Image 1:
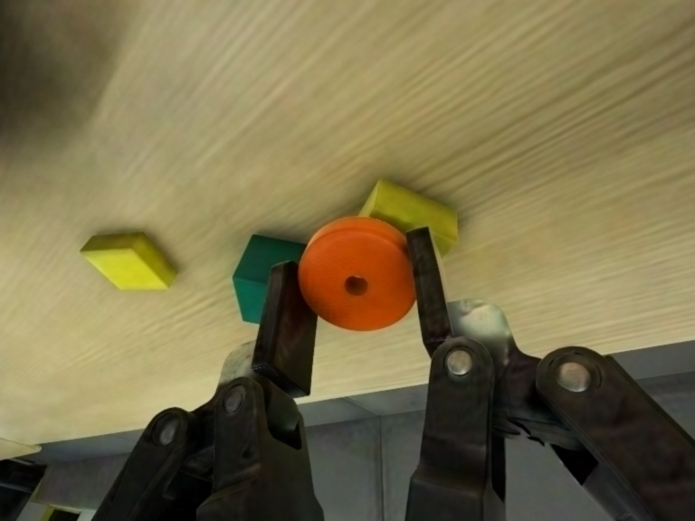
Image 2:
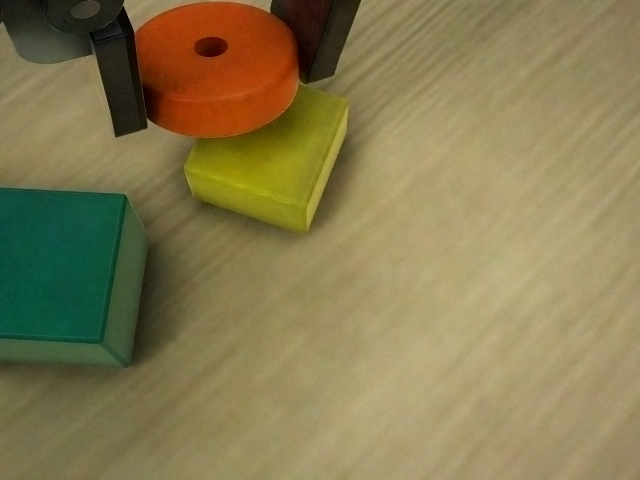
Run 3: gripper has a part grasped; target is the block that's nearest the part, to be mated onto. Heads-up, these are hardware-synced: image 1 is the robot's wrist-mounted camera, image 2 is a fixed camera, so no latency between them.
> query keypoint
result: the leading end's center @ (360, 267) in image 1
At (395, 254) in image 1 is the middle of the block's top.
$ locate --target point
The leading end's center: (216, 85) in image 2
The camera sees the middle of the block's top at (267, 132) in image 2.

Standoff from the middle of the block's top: 12.4 mm
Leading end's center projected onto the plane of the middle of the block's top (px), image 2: (222, 114)
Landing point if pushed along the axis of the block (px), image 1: (365, 240)
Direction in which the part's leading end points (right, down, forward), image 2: [-0.01, 0.65, 0.76]
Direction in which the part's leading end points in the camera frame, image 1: [0.14, -0.50, 0.86]
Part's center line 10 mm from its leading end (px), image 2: (211, 47)
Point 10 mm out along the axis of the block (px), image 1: (392, 276)
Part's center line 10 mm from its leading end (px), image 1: (356, 284)
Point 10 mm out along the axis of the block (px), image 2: (264, 109)
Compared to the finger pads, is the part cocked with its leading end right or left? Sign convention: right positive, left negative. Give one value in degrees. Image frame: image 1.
0
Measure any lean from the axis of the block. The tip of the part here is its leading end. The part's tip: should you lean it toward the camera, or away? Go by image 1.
toward
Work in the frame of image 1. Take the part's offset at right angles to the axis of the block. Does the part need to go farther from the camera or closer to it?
Farther from the camera, by 4.9 mm.
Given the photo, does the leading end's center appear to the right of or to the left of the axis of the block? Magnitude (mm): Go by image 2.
Left, 9.8 mm
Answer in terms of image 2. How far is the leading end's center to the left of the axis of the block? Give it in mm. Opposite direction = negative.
9.8
